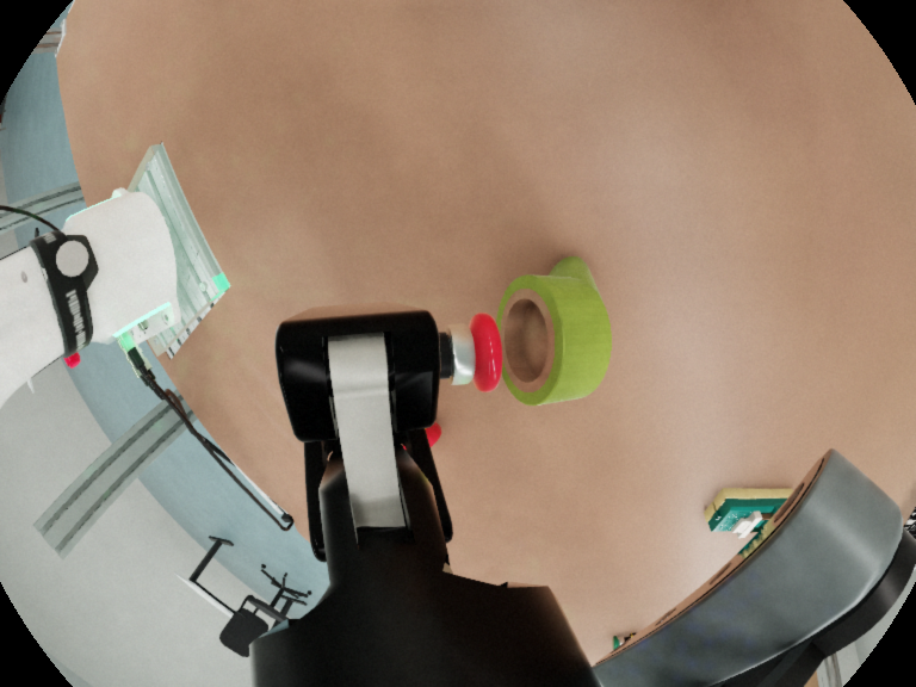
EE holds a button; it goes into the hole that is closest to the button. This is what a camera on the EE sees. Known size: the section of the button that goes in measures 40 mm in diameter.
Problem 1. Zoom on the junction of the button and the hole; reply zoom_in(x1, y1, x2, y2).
zoom_in(410, 250, 580, 420)
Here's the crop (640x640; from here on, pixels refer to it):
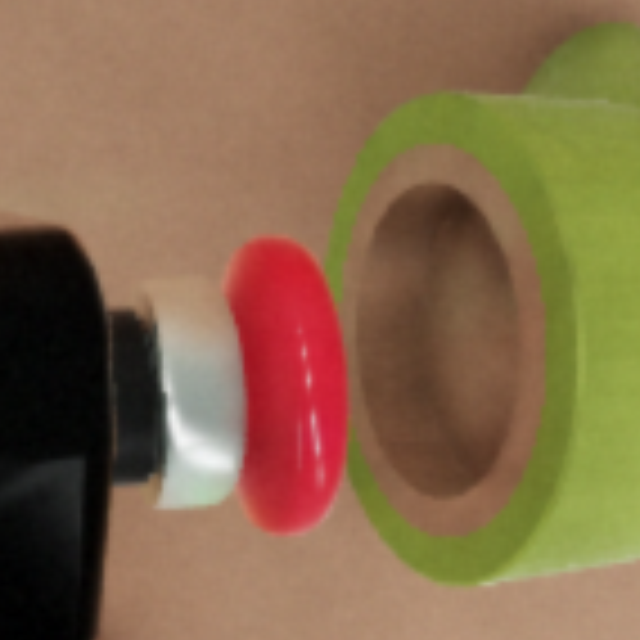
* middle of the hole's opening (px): [430, 340]
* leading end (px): [311, 383]
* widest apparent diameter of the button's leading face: 281 px
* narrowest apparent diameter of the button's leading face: 87 px
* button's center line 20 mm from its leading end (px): [165, 393]
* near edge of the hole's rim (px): [520, 333]
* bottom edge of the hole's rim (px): [438, 499]
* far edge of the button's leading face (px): [271, 383]
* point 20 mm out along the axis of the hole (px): [299, 347]
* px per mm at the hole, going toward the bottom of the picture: 7.3
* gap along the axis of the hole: 17.1 mm
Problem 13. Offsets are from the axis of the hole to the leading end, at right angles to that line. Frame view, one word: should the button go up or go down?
up
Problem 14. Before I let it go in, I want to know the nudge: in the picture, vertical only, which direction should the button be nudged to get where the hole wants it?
Up
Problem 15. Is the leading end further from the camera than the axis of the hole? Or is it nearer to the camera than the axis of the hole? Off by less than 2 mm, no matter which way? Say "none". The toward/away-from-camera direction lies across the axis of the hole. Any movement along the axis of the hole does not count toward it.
further
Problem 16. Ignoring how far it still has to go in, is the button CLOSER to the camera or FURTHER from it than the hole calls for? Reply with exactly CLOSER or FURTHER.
FURTHER
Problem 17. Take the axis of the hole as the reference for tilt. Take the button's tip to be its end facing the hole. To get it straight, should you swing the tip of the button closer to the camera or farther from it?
farther
